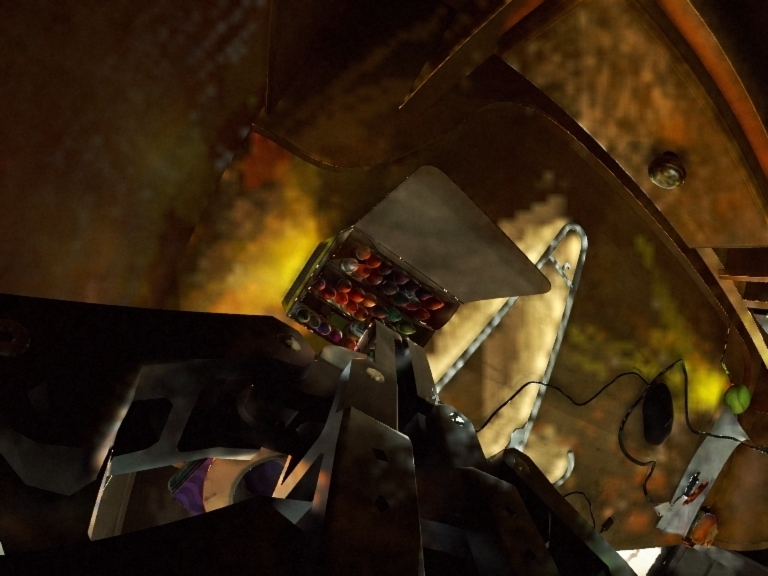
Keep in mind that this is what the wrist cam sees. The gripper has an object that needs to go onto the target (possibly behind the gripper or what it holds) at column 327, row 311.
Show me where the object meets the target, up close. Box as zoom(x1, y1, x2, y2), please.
zoom(300, 250, 400, 350)
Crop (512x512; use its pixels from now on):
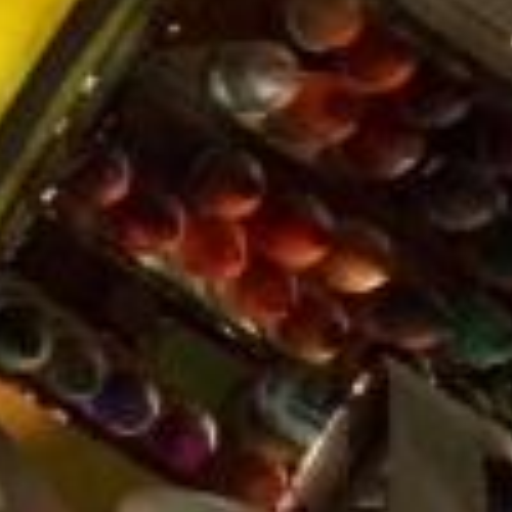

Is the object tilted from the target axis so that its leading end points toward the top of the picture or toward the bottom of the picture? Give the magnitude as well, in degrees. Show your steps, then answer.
Leading end at (292, 394)
50 mm back along its center line: (378, 432)
If it were straight, that would be at (438, 487)
The difference has a component of 57.6 px toward the top of the picture
At about 12.28 px/mm, that's 57.6 / 12.28 = 4.7 mm
Its back end leans asin(4.7 / 50) = 5° that way, so its leading end points toward the bottom of the picture
Answer: Down, 5 degrees

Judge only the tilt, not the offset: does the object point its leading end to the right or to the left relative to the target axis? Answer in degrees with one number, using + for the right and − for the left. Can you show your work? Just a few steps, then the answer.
Leading end at (292, 394)
50 mm back along its center line: (378, 432)
If it were straight, that would be at (438, 487)
The difference has a component of 58.8 px to the left
At about 12.02 px/mm, that's 58.8 / 12.02 = 4.9 mm
Its back end leans asin(4.9 / 50) = 6° that way, so its leading end points to the right
Answer: +6
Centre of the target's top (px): (138, 312)
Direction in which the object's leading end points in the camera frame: [-0.20, 0.04, 0.98]

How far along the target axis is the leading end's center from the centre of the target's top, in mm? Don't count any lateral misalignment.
Can't tell exactly from nearly end-on: roughly 72 to 103 mm. A side view would help.
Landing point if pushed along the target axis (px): (145, 299)
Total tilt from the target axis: 8 degrees
